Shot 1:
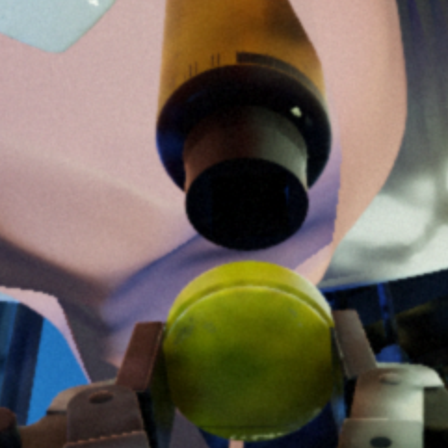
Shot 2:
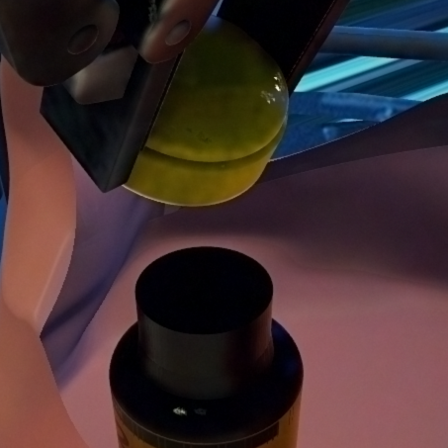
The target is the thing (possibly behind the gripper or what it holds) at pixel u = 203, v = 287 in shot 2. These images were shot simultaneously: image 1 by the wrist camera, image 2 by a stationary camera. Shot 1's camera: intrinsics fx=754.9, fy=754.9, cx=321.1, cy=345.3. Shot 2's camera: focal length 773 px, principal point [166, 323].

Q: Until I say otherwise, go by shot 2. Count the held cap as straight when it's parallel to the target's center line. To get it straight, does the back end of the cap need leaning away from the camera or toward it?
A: Away from the camera
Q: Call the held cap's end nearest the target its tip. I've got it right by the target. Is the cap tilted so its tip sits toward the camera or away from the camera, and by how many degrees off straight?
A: Tip away from the camera, 17°
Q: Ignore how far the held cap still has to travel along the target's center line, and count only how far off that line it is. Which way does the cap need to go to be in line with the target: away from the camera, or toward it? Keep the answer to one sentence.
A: It needs to go toward the camera.
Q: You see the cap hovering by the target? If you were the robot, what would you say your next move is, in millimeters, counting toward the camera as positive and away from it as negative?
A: +6.5 mm
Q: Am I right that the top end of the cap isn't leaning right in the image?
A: No
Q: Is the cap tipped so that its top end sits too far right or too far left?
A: right
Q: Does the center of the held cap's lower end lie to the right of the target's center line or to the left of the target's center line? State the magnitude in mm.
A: left, 5.1 mm
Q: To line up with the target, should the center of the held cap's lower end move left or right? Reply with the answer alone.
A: right
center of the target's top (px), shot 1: [247, 207]
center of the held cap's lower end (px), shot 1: [251, 339]
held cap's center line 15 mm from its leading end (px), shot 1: [251, 372]
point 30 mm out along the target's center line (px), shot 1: [250, 294]
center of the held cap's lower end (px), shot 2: [174, 128]
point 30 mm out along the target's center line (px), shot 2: [201, 173]
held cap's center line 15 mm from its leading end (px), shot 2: [192, 71]
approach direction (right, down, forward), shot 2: [0.05, 0.74, 0.67]
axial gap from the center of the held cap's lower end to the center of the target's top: 37.0 mm
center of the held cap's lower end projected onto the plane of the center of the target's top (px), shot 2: [181, 270]
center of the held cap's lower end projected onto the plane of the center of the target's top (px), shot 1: [247, 230]
